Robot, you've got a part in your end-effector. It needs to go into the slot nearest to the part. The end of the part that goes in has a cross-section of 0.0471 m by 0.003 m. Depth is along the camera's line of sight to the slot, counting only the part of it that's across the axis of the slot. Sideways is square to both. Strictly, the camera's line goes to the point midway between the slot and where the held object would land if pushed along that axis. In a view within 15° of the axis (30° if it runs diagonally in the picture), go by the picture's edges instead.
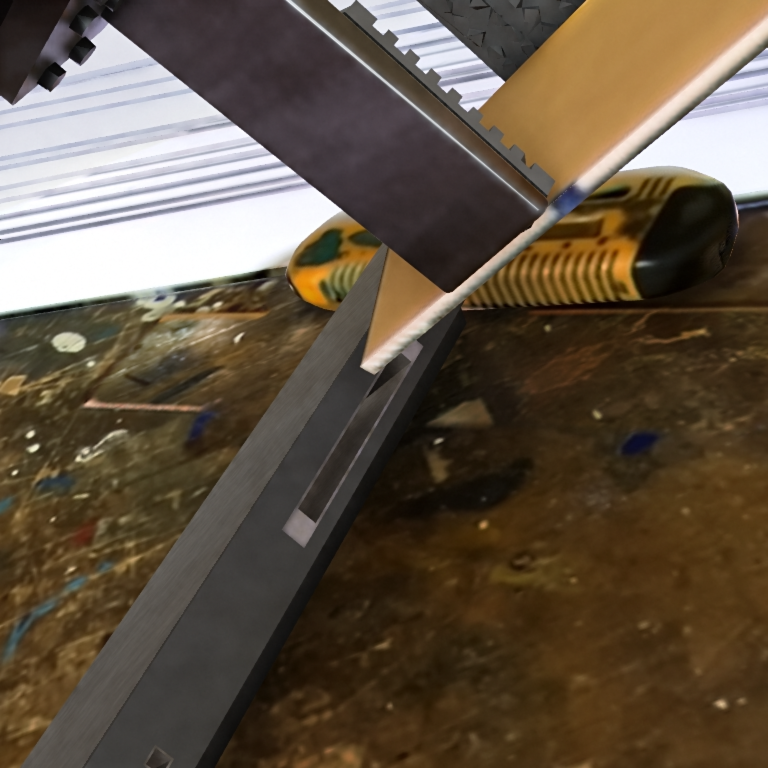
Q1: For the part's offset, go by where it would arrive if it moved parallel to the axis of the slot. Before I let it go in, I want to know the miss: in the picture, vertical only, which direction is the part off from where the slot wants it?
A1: Up
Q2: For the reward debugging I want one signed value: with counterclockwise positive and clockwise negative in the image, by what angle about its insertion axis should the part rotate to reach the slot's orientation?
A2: -15°
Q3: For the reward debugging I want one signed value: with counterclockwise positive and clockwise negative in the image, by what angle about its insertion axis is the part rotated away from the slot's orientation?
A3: 15°
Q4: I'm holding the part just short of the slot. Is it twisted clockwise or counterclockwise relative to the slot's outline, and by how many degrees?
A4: Counterclockwise, 15 degrees.
